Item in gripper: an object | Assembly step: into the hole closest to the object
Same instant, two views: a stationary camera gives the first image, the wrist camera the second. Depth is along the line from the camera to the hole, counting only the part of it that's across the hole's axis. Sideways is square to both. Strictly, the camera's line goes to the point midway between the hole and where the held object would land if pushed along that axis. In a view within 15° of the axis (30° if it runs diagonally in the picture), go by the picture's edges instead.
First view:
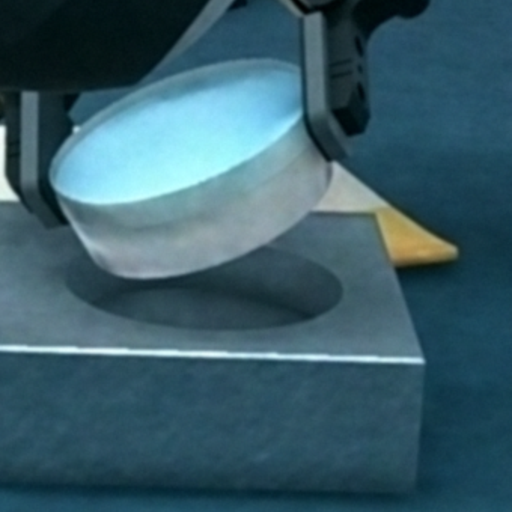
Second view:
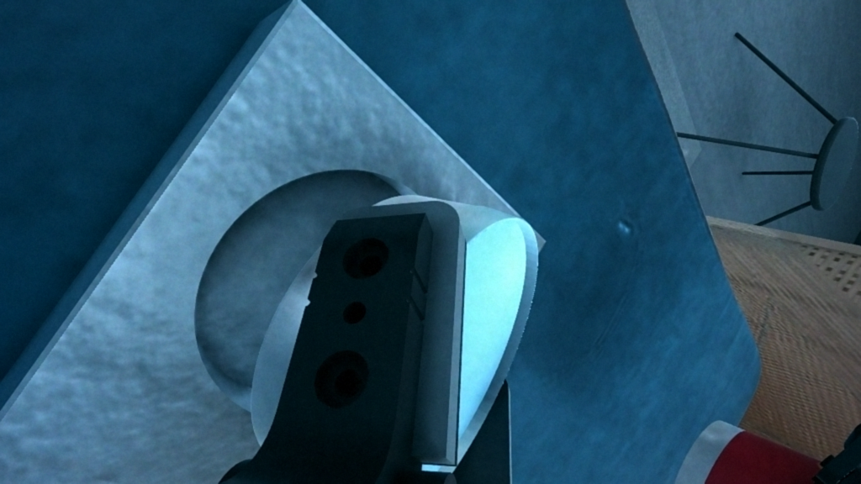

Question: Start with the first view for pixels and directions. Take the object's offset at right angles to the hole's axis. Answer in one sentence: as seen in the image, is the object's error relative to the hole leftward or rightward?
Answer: Its error is rightward.
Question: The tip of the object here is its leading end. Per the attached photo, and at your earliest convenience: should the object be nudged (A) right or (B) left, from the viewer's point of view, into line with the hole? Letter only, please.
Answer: B
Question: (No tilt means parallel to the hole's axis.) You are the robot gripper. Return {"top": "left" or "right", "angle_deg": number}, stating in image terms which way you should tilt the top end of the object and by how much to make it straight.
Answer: {"top": "right", "angle_deg": 23}
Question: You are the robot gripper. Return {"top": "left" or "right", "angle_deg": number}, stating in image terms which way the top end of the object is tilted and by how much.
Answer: {"top": "left", "angle_deg": 23}
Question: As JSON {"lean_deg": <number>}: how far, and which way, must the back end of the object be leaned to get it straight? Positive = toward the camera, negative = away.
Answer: {"lean_deg": -8}
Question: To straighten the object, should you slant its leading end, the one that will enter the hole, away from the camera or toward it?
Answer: toward
